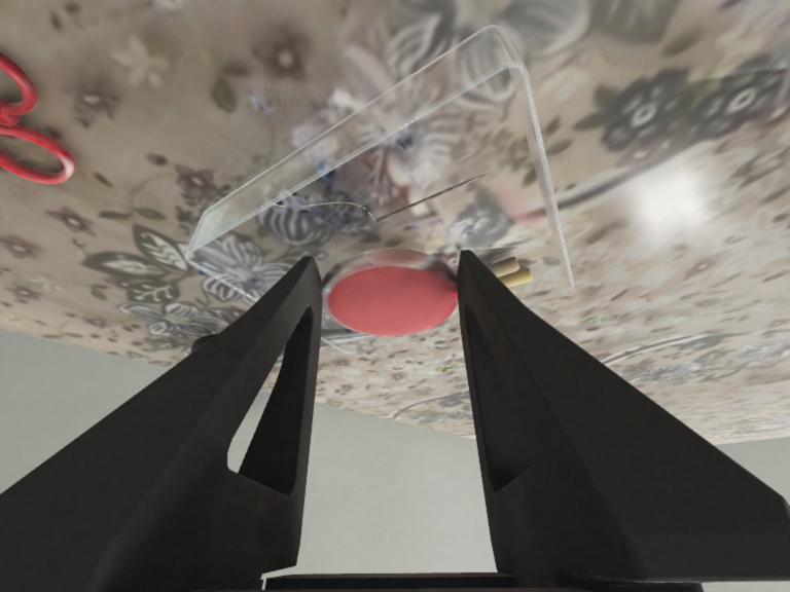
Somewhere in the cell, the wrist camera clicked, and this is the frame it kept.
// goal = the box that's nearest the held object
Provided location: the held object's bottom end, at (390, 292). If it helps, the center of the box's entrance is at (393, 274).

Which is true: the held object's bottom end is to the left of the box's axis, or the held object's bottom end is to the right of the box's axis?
left
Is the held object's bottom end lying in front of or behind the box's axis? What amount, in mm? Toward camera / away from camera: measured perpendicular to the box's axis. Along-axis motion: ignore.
7 mm behind
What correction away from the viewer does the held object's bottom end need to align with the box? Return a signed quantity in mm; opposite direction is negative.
-7
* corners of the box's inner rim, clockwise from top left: (182, 257), (519, 59), (572, 289), (347, 353)
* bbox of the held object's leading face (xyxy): [321, 246, 458, 325]
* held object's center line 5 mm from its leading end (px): (390, 304)
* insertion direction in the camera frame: [-0.02, -0.82, 0.57]
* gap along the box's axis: 2 mm
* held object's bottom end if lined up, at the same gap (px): (393, 279)
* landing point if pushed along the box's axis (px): (390, 287)
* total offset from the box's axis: 7 mm
